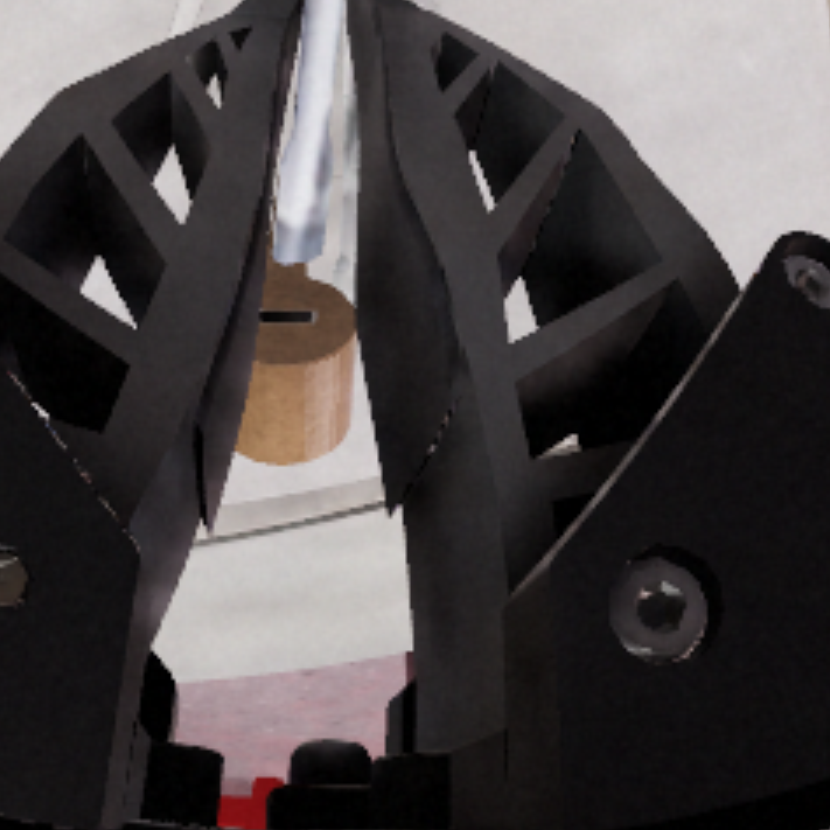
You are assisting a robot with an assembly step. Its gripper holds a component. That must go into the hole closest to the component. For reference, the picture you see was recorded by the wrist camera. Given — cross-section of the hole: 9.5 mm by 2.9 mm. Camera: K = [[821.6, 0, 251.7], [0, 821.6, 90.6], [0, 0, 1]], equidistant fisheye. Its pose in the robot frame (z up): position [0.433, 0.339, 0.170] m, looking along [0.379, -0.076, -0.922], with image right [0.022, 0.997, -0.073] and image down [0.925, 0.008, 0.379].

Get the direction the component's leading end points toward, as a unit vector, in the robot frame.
[0.99, -0.08, -0.11]
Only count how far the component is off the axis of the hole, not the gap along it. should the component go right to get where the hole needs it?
no
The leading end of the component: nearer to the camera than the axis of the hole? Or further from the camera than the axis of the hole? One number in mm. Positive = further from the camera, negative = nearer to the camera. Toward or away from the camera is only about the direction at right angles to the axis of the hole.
-3.0
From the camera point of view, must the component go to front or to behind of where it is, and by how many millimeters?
To behind, 3.0 mm
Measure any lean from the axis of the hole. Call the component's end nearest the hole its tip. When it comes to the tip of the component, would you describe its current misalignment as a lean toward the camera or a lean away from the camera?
Away
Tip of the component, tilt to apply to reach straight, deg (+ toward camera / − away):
7°
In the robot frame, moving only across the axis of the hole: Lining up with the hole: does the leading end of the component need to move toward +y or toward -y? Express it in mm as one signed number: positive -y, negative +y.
2.3
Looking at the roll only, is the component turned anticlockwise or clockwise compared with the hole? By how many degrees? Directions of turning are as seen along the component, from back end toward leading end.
Hard to tell from this view: somewhere between 1° clockwise and 28° anticlockwise. I'd look again from closer, or from another side.
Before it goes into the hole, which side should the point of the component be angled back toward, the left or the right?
It should be angled back toward the right.
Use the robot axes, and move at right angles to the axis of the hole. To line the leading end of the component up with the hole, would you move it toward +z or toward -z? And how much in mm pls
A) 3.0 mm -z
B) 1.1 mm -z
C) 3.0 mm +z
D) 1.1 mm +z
A
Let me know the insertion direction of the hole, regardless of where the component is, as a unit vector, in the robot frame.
[1.00, 0.00, 0.00]
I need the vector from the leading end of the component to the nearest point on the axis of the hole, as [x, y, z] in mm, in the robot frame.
[0.0, -2.3, -3.0]
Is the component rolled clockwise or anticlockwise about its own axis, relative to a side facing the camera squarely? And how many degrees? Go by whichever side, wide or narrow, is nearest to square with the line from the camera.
Can't tell exactly from this view: somewhere between 5° clockwise and 24° anticlockwise. A closer look or another angle would help.
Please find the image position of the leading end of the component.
(297, 261)
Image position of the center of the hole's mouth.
(282, 316)
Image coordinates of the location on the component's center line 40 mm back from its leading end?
(322, 22)
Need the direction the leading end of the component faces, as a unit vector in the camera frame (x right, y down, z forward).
[-0.05, 0.87, 0.49]
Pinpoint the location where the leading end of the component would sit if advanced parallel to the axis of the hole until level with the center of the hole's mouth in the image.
(296, 328)
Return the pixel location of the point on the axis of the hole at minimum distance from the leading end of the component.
(282, 250)
